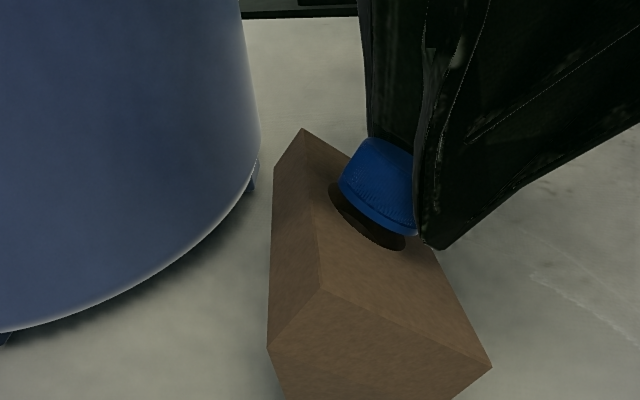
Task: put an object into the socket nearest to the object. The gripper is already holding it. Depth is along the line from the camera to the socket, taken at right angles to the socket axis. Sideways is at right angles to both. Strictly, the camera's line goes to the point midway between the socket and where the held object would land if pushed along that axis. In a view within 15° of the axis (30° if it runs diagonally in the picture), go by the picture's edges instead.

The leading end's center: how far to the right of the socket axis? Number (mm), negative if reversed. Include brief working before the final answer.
Leading end at (378, 204), socket at (367, 214)
Gap along the axis ≈ 4.9 mm
Pushed straight in, it lands at (368, 215)
Its miss has a component of 1.6 px to the right
Scale that way ≈ 3.25 px/mm
Offset = 1.6 / 3.25 = 0.5 mm
Answer: 0.5

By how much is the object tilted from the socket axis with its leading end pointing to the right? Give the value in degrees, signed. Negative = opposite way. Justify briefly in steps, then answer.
Leading end at (378, 204)
10 mm back along its center line: (397, 177)
If it were straight, that would be at (399, 179)
The difference has a component of 3.2 px to the left
At about 3.4 px/mm, that's 3.2 / 3.4 = 0.9 mm
Its rear end leans asin(0.9 / 10) = 5° that way, so its leading end points to the right
Answer: 5
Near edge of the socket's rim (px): (355, 228)
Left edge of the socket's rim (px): (330, 183)
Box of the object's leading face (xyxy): [337, 175, 418, 235]
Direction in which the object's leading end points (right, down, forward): [-0.49, 0.78, 0.38]
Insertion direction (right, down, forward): [-0.57, 0.73, 0.38]
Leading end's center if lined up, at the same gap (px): (377, 203)
